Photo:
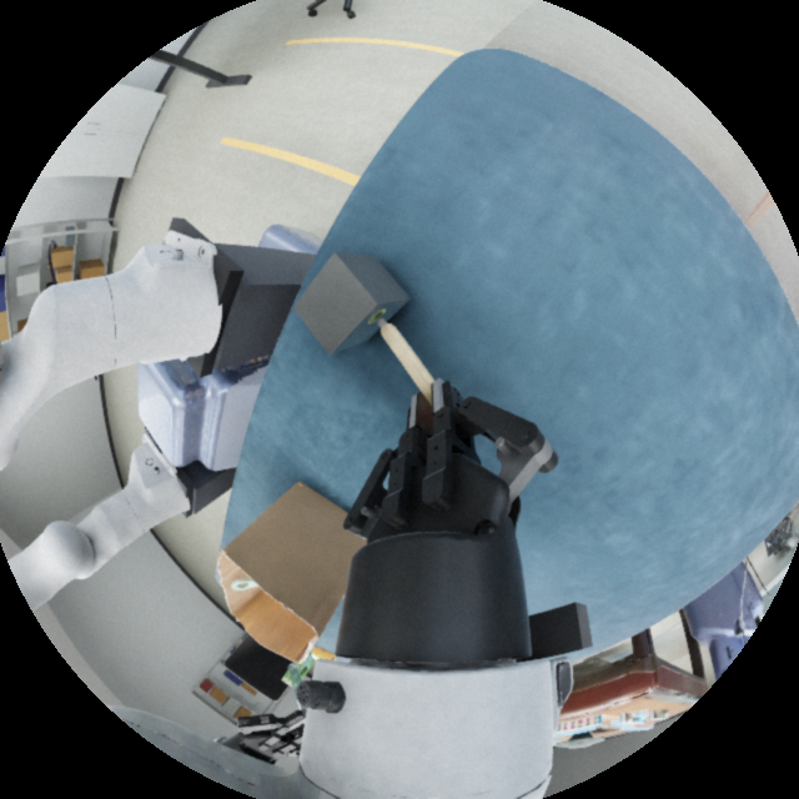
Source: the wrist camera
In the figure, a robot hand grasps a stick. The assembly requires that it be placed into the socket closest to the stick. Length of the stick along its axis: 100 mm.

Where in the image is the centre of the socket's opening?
(377, 316)

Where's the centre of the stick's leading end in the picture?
(379, 319)

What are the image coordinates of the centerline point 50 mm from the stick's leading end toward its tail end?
(417, 372)

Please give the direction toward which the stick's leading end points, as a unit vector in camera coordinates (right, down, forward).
[-0.58, -0.82, 0.04]

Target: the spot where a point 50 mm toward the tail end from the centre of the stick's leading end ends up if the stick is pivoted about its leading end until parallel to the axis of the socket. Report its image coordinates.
(420, 370)

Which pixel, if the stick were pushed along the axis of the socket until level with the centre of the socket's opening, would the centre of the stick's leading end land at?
(377, 316)

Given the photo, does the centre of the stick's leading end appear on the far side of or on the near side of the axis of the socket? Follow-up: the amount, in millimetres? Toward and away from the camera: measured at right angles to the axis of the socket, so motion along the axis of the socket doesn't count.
Hard to tell from this view: somewhere between 6 mm to the near side and 11 mm to the far side. A closer look or another angle would help.

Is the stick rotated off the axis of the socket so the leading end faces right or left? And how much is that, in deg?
right, 2°
